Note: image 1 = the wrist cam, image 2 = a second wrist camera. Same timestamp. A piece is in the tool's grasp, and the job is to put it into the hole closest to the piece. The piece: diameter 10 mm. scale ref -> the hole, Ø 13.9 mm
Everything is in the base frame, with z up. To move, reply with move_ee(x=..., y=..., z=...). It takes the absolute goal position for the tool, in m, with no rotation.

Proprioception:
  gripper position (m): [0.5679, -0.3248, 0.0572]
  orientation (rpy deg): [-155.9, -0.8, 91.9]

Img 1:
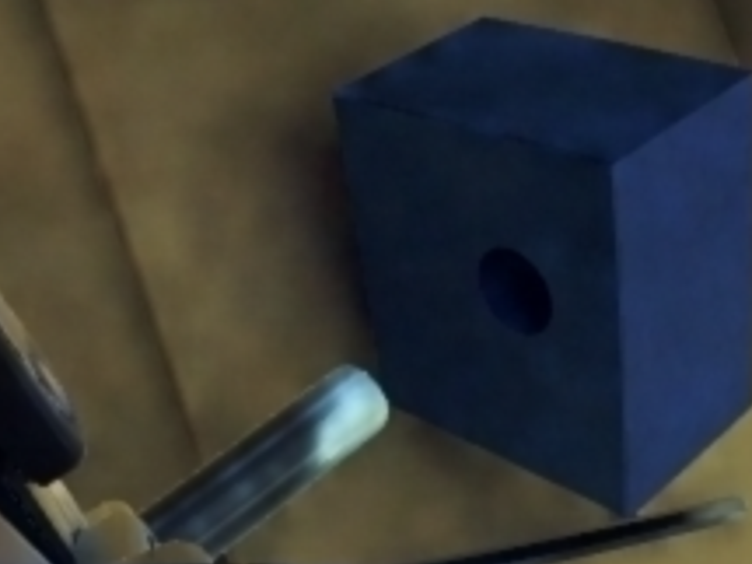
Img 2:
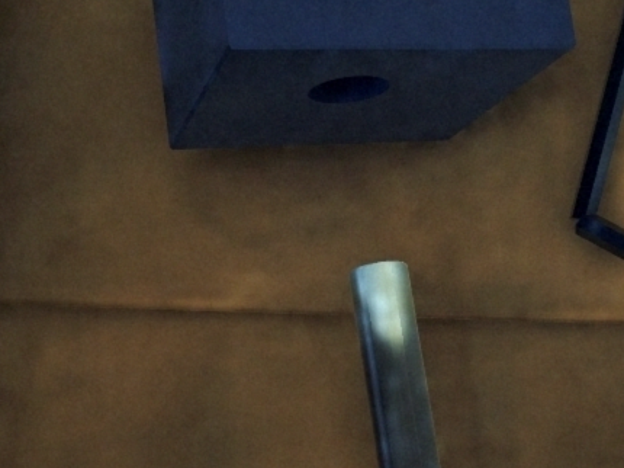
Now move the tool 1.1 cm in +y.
move_ee(x=0.5679, y=-0.3138, z=0.0572)
